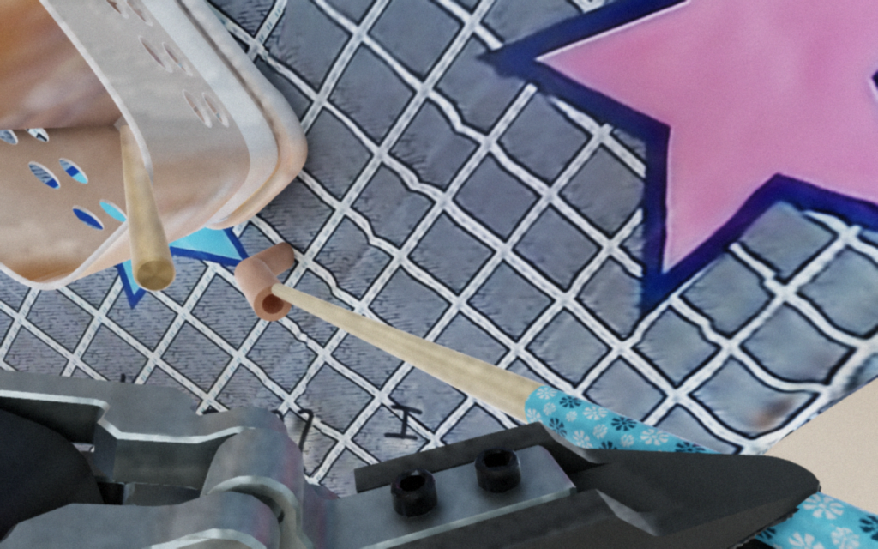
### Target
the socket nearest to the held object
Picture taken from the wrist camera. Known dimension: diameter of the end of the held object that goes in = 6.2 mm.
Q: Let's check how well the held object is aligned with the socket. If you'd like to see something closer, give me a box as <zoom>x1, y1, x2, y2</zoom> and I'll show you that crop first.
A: <zoom>250, 240, 350, 340</zoom>
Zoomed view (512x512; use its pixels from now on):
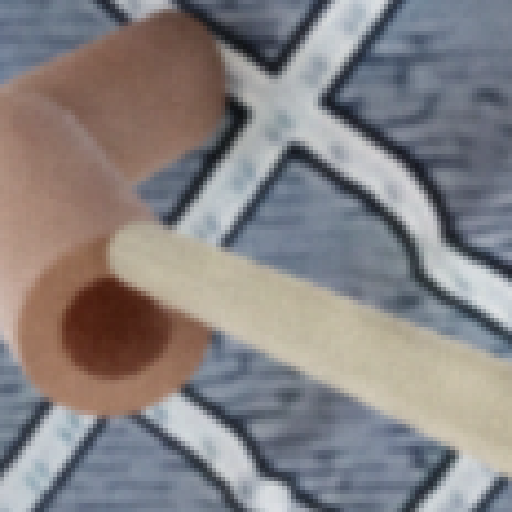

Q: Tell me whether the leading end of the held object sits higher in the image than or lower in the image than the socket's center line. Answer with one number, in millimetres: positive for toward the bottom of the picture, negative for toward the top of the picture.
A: -6.9

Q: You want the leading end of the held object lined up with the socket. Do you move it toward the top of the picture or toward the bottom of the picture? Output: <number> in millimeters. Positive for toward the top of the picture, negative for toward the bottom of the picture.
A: -6.9

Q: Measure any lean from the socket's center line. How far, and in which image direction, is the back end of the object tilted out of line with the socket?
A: 6° to the right

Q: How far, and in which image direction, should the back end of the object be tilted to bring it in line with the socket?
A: 6° to the left

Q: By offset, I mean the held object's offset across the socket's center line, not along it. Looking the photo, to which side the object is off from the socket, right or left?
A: Right

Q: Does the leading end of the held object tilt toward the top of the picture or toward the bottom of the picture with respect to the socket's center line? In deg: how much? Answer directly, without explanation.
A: down, 9°

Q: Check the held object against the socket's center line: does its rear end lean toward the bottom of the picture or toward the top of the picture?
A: up
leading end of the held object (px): (137, 251)
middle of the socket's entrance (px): (117, 327)
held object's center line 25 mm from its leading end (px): (244, 299)
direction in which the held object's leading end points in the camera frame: [-0.58, -0.13, 0.80]
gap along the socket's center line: 0.9 mm
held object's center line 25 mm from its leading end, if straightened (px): (215, 351)
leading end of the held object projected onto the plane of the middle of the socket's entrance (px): (134, 248)
